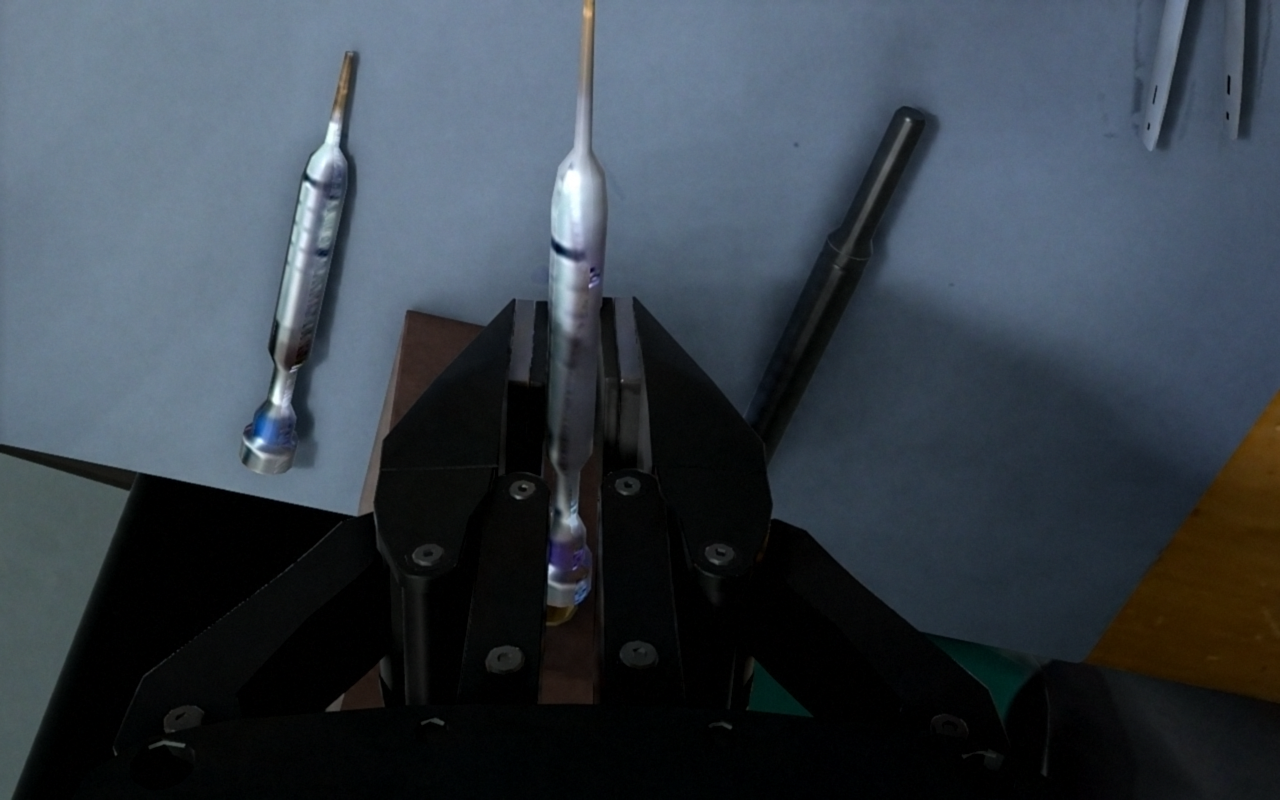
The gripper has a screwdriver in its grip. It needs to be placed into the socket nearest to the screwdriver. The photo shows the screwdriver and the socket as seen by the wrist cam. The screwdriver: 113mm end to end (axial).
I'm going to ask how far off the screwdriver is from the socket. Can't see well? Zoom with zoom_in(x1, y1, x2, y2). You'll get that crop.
zoom_in(400, 430, 650, 680)
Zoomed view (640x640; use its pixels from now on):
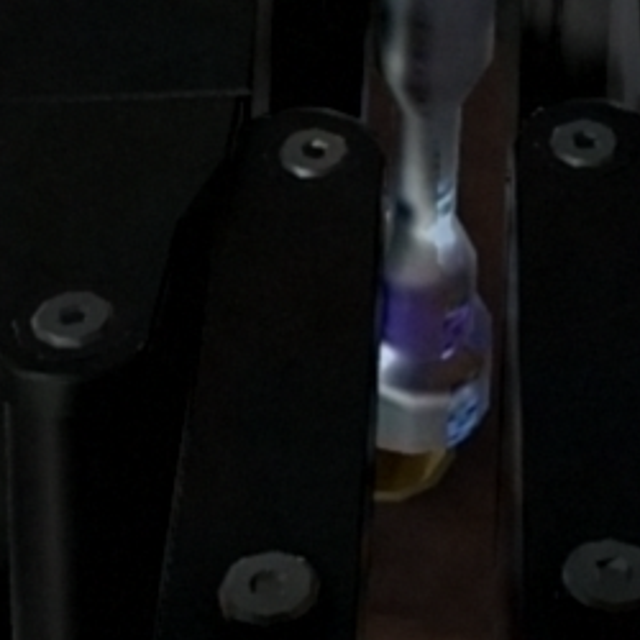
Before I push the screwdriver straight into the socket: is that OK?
Not yet. Tilt the screwdriver's back end 12° right and 9° away from the camera, pivoting on its leading end. Move the screwdriver 3 mm left. Then guide it straight in.
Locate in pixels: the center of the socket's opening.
(356, 421)
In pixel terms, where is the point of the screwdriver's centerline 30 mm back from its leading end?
(425, 92)
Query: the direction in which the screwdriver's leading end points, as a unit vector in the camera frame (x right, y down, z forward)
[-0.07, 0.72, 0.69]
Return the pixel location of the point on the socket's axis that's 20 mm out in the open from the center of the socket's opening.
(432, 216)
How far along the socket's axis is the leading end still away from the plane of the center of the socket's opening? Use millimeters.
4 mm
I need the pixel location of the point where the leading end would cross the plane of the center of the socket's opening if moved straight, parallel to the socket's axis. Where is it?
(398, 428)
